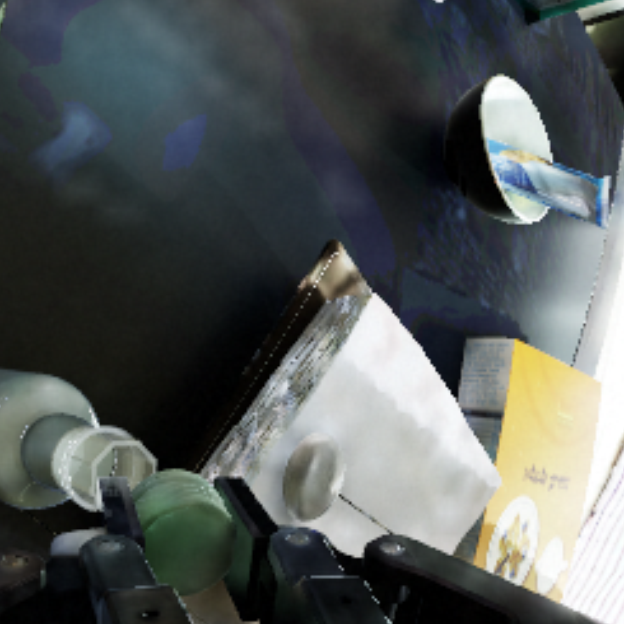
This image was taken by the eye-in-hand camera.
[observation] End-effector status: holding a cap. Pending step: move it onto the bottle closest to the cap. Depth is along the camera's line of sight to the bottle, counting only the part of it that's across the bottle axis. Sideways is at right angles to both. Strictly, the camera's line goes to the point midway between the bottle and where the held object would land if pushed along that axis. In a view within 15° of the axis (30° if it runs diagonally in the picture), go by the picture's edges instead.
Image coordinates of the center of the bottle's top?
(124,477)
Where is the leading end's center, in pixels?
(170,514)
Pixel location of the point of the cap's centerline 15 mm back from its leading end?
(182,542)
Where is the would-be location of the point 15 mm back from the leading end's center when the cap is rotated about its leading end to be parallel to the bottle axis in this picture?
(204,529)
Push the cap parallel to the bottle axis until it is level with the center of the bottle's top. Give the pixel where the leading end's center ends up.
(146,504)
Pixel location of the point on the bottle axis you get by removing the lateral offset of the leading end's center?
(147,486)
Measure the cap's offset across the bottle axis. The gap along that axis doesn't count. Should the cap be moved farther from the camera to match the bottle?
No
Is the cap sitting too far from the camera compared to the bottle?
Yes
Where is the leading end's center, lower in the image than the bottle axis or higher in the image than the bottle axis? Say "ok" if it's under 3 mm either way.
Lower
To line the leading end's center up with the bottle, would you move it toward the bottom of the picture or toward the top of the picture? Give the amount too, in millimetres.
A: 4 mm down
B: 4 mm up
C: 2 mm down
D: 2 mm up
B
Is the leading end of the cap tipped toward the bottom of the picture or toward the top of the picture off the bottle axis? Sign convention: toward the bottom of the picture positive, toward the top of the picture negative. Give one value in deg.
-19
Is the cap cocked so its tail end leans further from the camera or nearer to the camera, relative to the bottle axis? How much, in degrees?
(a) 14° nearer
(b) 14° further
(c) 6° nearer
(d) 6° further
a
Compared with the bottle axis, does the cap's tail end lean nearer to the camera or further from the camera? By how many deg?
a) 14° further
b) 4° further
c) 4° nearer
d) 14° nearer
d
